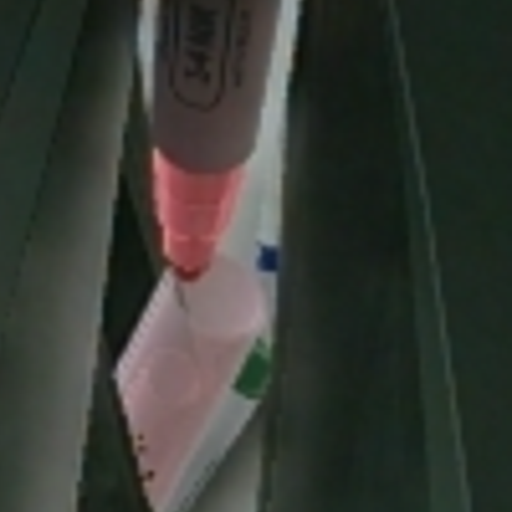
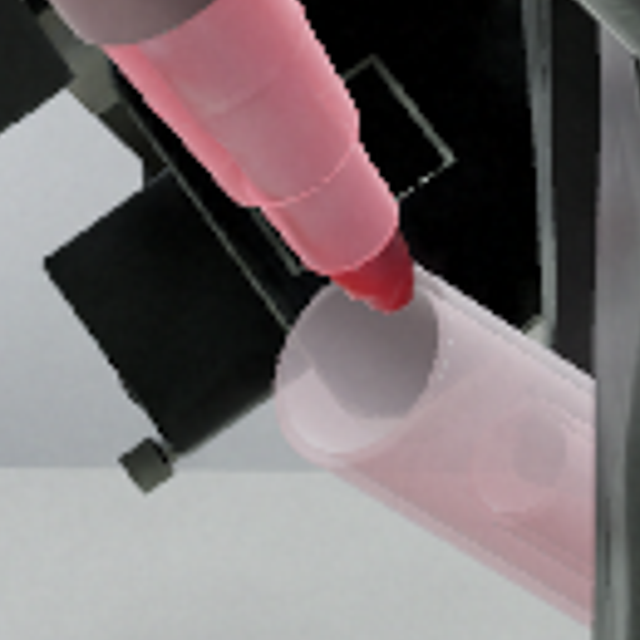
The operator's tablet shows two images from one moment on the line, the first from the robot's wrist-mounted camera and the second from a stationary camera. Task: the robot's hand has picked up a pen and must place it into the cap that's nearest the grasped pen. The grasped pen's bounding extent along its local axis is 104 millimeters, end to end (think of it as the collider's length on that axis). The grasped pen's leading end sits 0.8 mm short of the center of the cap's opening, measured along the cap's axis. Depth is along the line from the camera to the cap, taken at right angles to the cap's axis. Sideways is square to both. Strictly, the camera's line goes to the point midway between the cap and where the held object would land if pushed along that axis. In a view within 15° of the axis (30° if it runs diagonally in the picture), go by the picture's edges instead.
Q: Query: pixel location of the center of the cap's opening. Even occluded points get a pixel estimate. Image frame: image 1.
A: (217, 292)
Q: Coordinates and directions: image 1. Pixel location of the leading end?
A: (185, 278)
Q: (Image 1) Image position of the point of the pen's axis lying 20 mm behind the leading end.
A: (197, 170)
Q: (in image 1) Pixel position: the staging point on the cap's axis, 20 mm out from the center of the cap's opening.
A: (281, 172)
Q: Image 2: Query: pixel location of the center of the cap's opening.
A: (360, 361)
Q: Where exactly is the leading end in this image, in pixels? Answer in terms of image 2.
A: (402, 302)
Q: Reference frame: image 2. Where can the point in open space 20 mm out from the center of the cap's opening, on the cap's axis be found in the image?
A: (128, 217)
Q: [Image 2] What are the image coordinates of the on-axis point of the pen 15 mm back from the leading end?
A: (272, 118)
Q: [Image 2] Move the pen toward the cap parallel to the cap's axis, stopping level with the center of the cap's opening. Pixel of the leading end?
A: (411, 307)
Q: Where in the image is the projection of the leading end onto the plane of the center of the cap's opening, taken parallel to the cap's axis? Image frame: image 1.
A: (183, 282)
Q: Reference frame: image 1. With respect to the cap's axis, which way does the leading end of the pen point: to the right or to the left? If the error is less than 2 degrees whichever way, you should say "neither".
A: Right
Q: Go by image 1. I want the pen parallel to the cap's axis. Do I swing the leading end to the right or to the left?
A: Left
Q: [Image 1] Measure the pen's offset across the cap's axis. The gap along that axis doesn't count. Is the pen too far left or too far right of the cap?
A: left
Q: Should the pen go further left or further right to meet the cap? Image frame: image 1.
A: right
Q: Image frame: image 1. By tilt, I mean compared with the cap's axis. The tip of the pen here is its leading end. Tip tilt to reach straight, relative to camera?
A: 14° toward the camera.
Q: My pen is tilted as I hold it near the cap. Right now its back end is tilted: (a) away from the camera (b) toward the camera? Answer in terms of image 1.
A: b
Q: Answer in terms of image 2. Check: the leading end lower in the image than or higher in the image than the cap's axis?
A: Higher
